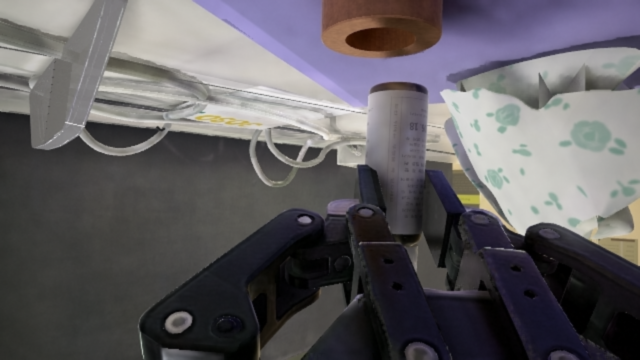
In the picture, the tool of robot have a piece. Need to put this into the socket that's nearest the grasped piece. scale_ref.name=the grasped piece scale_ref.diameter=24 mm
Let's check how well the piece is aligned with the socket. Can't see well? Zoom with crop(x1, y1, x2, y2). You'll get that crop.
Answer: crop(170, 20, 510, 360)
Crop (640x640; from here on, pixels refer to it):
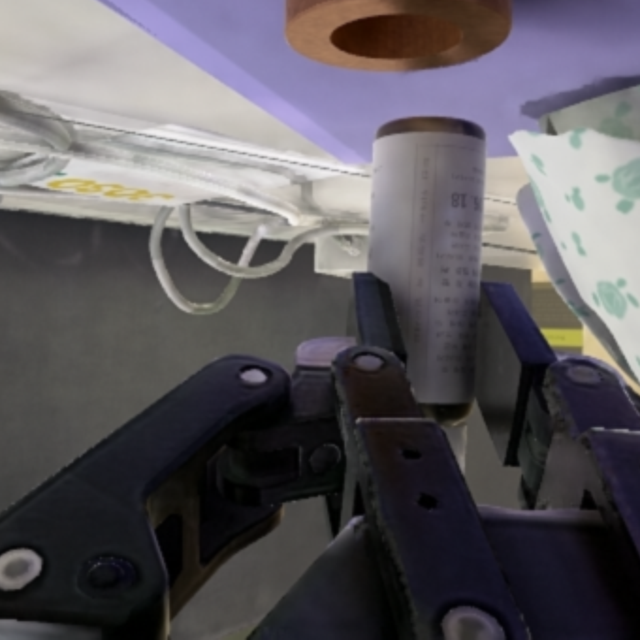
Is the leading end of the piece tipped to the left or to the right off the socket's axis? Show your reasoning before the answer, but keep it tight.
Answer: Leading end at [430, 127]
50 mm back along its center line: [418, 360]
If it were straight, that would be at [425, 360]
The difference has a component of 7.3 px to the left
At about 4.74 px/mm, that's 7.3 / 4.74 = 1.5 mm
Its back end leans asin(1.5 / 50) = 2° that way, so its leading end points to the right
=> Right
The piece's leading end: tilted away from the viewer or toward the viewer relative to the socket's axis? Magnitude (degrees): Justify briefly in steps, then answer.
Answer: If it were straight, the piece would be seen about 77° from end-on
It's seen about 77° from end-on
Its back end leans 77 - 77 = 0°
=> 0°
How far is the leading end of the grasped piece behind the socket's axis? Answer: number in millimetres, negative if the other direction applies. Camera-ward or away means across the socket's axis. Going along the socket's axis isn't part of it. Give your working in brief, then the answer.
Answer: Leading end at [430, 127], socket at [395, 38]
Gap along the axis ≈ 12.8 mm
Pushed straight in, it lands at [431, 68]
Its miss has a component of 30.7 px away from the viewer
Scale that way ≈ 1.59 px/mm
Offset = 30.7 / 1.59 = 19.3 mm
=> 19.3
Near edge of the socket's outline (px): [394, 13]
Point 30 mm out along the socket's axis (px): [392, 194]
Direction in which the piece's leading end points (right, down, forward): [0.05, -1.00, 0.01]
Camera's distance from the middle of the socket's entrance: 16.1 cm
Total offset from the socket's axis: 20.7 mm
